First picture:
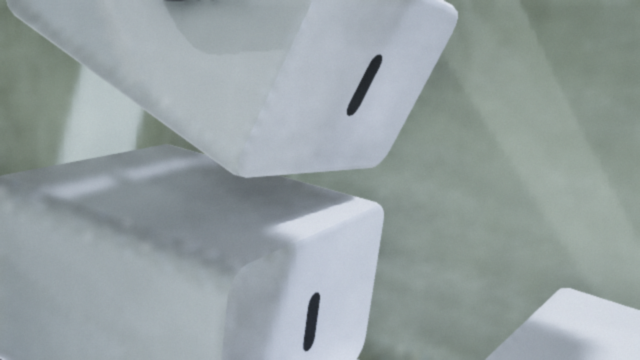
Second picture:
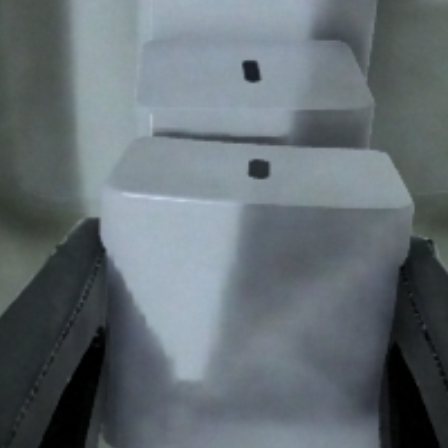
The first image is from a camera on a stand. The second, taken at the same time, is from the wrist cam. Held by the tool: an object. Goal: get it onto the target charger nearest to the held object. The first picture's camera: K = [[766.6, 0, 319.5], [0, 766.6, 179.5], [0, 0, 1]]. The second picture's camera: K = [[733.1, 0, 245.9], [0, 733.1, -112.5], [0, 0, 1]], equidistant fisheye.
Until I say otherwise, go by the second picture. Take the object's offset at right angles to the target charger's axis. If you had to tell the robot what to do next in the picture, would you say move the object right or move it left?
I'd say move it right.
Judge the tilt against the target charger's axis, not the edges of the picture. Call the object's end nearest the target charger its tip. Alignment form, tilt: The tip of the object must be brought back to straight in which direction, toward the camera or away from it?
The tip must be brought back 18° toward the camera.
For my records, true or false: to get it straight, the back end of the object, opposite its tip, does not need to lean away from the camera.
False
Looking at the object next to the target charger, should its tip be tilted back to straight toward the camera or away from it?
Its tip should be tilted back toward the camera.
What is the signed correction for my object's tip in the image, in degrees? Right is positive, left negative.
-4°
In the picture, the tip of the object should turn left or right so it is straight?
left
